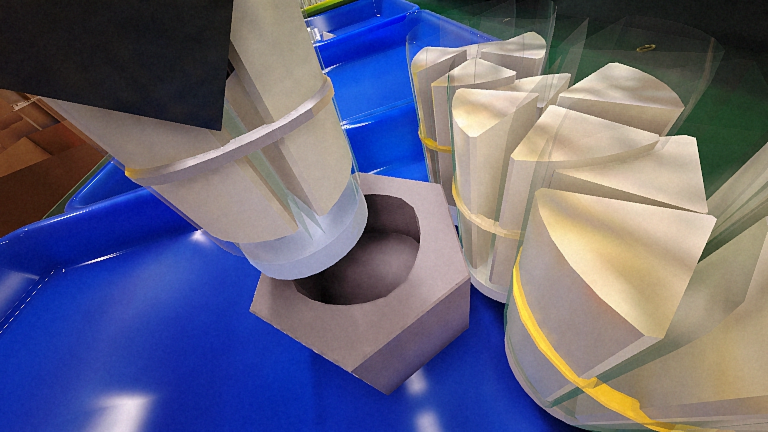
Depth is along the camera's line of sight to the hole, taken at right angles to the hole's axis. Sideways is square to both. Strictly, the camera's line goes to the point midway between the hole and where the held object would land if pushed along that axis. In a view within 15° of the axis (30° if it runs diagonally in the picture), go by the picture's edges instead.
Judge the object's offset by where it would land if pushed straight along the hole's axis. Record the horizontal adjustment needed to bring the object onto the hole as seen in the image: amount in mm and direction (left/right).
9.0 mm right
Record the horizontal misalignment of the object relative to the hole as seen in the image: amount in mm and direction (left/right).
9.0 mm left
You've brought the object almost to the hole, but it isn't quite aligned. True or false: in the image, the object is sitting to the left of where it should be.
True
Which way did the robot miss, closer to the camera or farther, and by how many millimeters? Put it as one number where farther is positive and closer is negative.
+6.5 mm
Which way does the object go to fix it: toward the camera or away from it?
Toward the camera, 6.5 mm.
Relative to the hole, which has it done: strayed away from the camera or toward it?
away
